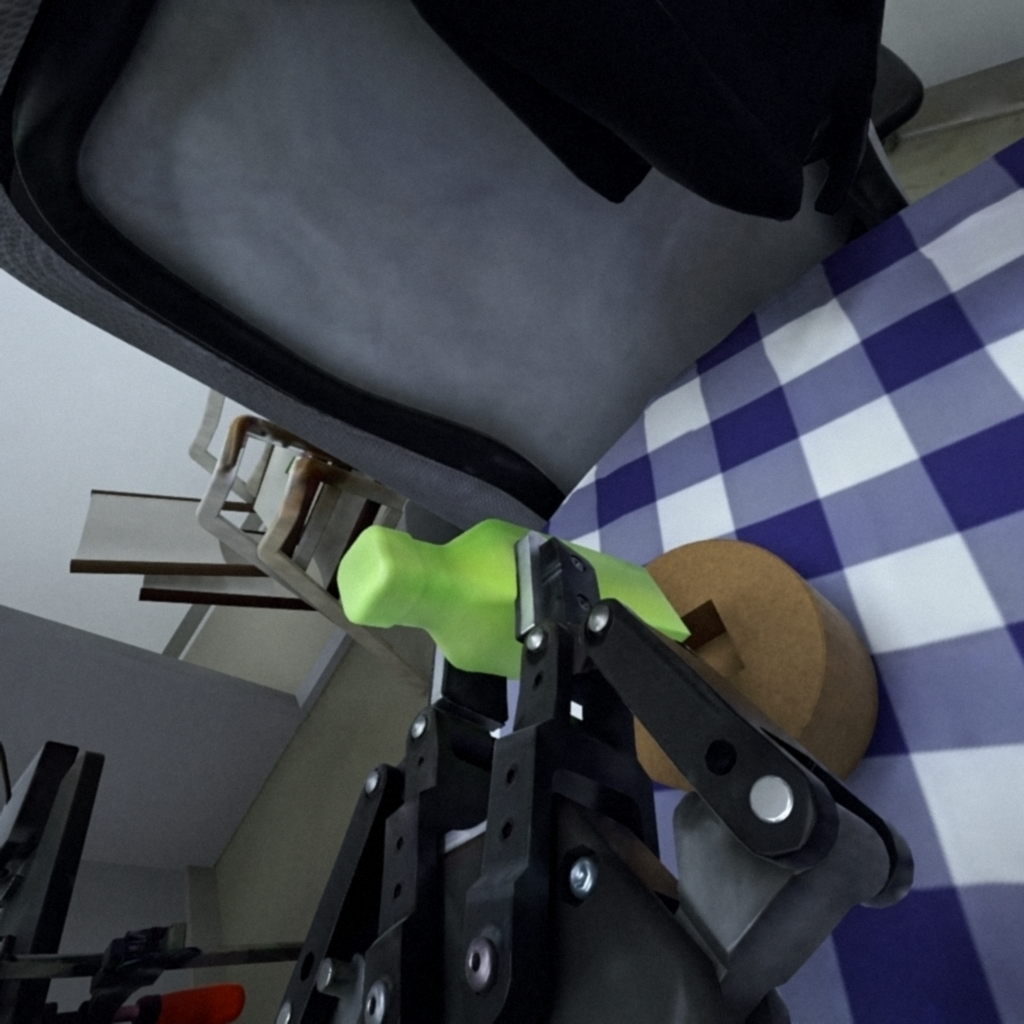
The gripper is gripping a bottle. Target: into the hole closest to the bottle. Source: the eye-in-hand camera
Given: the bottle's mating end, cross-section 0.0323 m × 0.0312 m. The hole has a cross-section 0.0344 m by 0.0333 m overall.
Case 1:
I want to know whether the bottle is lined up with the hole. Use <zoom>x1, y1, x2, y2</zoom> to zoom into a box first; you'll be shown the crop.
<zoom>290, 320, 800, 830</zoom>
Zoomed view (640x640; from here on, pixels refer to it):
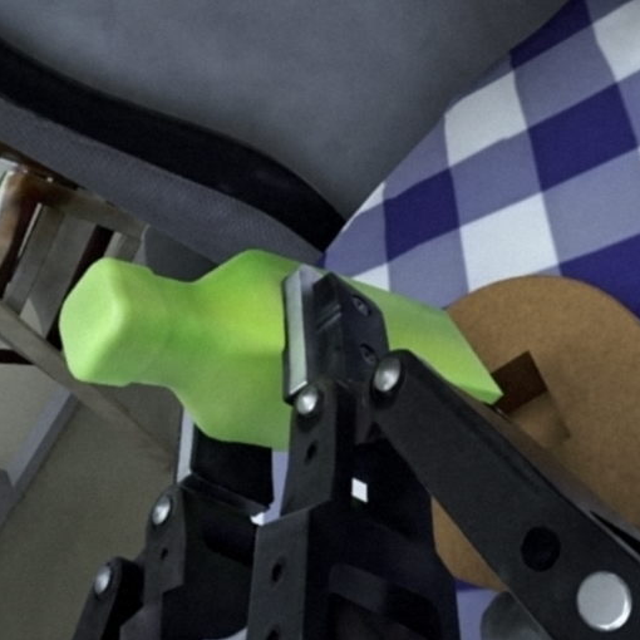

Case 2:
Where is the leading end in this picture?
(439, 386)

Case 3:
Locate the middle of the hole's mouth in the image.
(504, 417)

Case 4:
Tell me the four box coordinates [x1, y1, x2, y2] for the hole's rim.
[446, 349, 571, 488]

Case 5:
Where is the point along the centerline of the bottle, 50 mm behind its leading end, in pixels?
(327, 365)

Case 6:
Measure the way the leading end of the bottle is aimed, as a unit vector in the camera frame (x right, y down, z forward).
[0.70, 0.24, 0.67]

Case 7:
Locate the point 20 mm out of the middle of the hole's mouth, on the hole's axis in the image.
(470, 397)

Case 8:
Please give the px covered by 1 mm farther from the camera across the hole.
2.7

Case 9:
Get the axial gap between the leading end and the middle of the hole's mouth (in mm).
36 mm

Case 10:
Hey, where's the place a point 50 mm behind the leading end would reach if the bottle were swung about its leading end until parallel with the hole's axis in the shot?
(327, 320)

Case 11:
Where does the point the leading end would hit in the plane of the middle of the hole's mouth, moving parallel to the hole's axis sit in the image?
(503, 423)

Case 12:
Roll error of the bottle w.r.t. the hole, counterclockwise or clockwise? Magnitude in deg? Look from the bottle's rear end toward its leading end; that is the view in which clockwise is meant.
counterclockwise, 6°

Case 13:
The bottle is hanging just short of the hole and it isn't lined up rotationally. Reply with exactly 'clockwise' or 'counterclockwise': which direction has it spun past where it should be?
counterclockwise

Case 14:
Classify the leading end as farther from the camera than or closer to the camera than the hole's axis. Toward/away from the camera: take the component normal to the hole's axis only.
closer

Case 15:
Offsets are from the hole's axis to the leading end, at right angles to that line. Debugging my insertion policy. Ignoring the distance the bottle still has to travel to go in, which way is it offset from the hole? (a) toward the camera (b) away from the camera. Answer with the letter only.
a

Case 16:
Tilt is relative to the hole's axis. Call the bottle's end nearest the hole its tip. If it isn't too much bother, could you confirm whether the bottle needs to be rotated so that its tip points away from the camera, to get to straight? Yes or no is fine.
No

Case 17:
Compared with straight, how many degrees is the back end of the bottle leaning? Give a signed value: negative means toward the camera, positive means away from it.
-8°

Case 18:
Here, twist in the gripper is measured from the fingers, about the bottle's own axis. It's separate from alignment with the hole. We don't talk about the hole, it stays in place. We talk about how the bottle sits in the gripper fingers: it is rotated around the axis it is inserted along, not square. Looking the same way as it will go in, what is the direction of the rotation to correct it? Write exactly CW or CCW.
CW

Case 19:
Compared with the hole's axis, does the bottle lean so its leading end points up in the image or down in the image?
up

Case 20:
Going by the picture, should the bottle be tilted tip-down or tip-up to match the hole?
tip-down

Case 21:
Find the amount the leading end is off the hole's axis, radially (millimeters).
2 mm
